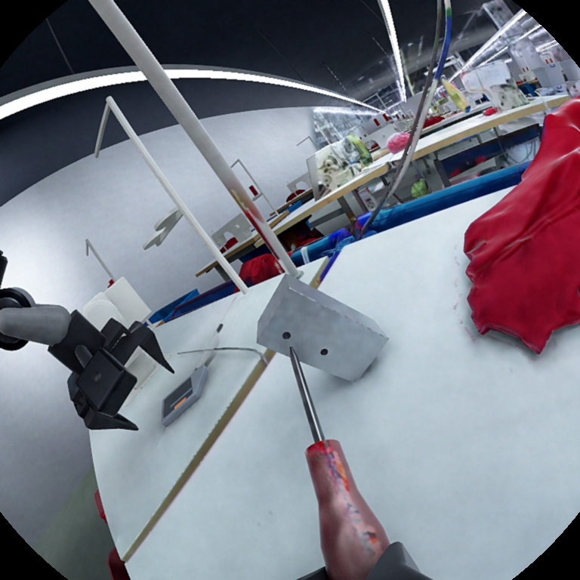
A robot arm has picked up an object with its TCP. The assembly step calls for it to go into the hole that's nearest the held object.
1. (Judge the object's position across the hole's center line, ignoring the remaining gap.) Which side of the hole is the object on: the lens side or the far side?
the far side
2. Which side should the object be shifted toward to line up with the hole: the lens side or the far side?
the lens side
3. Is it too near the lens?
No
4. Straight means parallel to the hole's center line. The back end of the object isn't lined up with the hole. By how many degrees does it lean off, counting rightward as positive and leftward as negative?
+4°
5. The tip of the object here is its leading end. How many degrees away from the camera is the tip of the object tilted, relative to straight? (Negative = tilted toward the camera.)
-3°
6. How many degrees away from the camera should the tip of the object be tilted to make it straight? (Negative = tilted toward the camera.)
3°
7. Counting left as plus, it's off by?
-1.6 mm
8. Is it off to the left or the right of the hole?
right
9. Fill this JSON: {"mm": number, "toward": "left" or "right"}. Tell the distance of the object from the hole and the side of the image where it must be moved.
{"mm": 1.6, "toward": "left"}
